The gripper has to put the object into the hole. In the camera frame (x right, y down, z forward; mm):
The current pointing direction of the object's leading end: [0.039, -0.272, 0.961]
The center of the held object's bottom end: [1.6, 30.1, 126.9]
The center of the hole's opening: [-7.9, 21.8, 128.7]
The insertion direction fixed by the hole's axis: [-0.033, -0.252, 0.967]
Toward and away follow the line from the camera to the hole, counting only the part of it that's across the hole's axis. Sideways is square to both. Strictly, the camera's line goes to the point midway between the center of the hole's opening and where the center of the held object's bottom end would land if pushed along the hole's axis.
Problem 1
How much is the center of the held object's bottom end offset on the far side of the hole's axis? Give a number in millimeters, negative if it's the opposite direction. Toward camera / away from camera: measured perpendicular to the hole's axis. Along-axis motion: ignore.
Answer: 7.7
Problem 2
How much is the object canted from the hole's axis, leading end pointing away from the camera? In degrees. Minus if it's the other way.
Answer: -1
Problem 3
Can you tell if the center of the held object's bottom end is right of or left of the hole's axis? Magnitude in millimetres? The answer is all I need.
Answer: right, 9.3 mm
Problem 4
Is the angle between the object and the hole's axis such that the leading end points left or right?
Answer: right
